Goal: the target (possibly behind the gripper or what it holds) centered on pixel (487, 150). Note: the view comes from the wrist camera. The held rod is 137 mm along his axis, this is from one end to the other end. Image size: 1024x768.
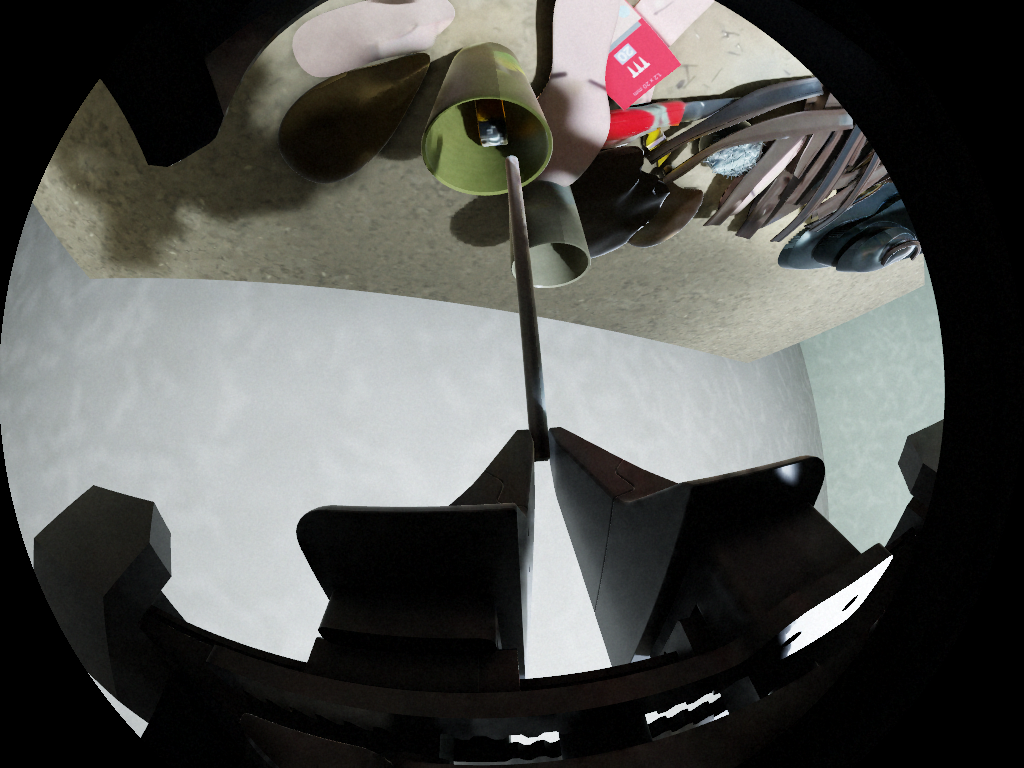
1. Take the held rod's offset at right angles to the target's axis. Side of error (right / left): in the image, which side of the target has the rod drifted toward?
Right

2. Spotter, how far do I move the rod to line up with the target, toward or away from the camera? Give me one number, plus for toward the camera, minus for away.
-14 mm

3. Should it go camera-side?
No.
